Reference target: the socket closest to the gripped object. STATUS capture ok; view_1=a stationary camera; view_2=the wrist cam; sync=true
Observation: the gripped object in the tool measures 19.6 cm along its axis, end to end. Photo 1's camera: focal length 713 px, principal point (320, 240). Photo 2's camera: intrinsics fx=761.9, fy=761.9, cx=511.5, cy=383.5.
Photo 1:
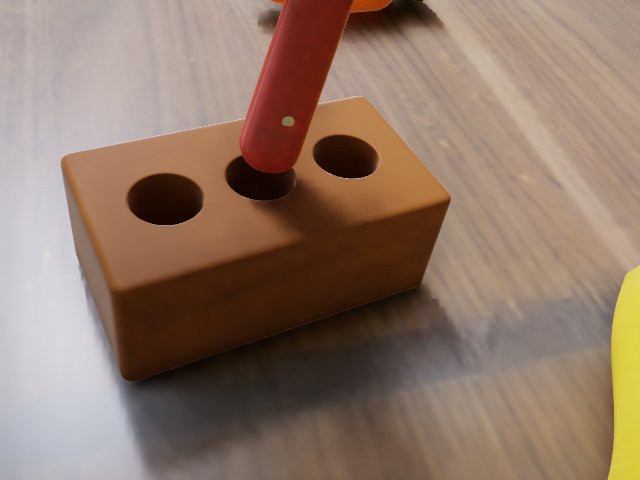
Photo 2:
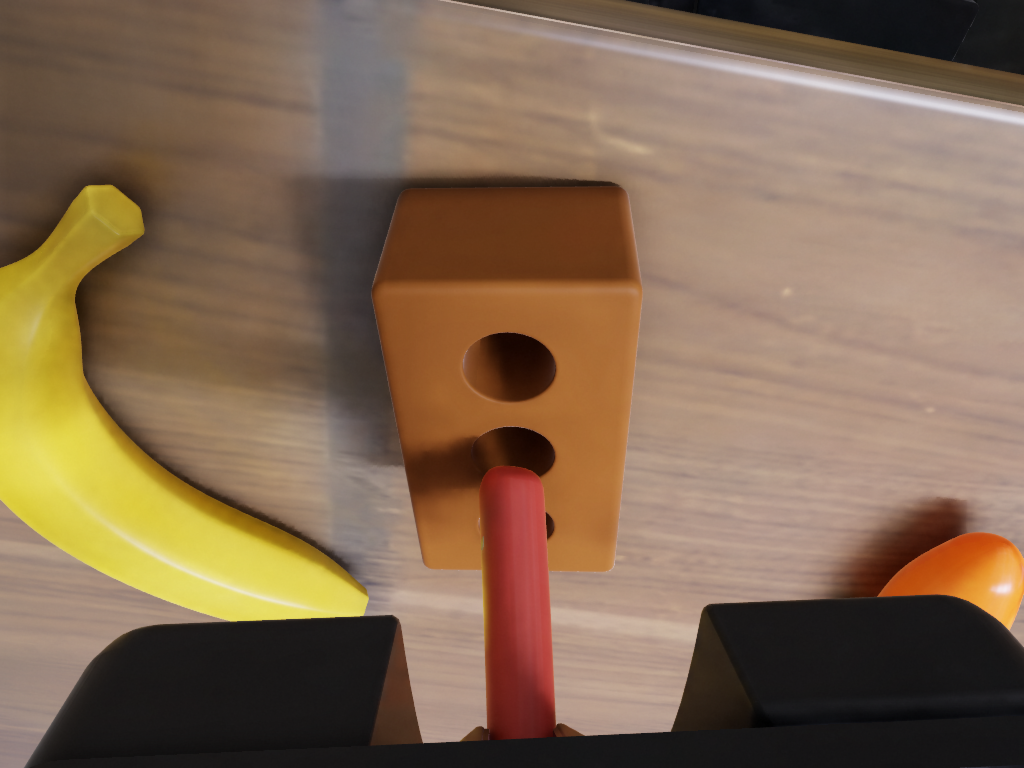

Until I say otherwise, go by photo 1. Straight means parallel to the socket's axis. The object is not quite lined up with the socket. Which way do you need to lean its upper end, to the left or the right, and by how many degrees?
To the left, 13°
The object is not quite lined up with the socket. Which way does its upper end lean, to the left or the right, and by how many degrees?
To the right, 13°
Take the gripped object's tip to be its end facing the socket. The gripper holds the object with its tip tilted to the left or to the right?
The tip is tilted to the left.
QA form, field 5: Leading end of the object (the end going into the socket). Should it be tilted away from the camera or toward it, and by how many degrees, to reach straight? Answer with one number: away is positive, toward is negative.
7°
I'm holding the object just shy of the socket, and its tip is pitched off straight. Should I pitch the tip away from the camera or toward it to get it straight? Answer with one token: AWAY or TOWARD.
AWAY
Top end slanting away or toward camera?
away
